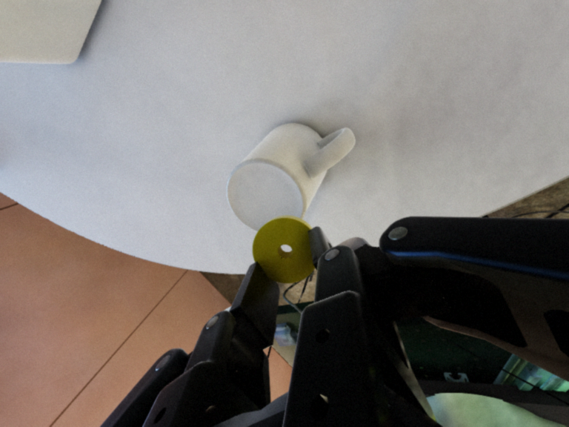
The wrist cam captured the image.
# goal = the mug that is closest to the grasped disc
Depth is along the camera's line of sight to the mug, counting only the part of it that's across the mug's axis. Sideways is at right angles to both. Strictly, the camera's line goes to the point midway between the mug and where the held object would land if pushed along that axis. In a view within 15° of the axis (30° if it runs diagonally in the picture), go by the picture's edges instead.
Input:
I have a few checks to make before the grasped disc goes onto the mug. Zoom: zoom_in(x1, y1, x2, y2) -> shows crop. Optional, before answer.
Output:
zoom_in(200, 100, 420, 320)
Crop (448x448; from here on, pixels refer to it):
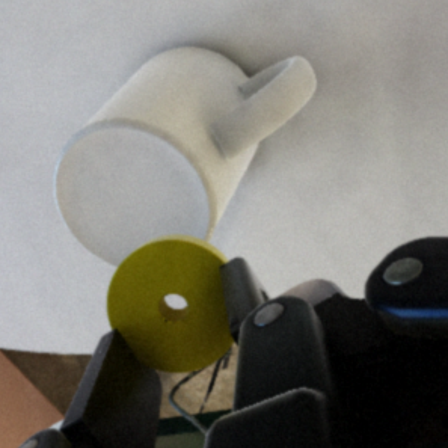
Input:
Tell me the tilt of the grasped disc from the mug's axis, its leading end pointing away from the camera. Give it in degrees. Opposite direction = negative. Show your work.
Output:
If it were straight, the grasped disc would be seen about 43° from end-on
It's seen about 18° from end-on
Its rear end leans 43 - 18 = 25° toward the camera, so its leading end points away from the camera
Answer: 25
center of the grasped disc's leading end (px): (177, 296)
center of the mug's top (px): (131, 204)
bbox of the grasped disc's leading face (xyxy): [116, 234, 241, 355]
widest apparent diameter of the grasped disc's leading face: 126 px
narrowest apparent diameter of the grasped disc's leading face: 120 px
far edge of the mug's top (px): (109, 253)
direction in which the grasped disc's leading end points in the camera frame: [0.12, -0.13, 0.98]
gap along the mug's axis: 37.9 mm
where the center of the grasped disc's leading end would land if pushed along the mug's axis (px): (201, 229)
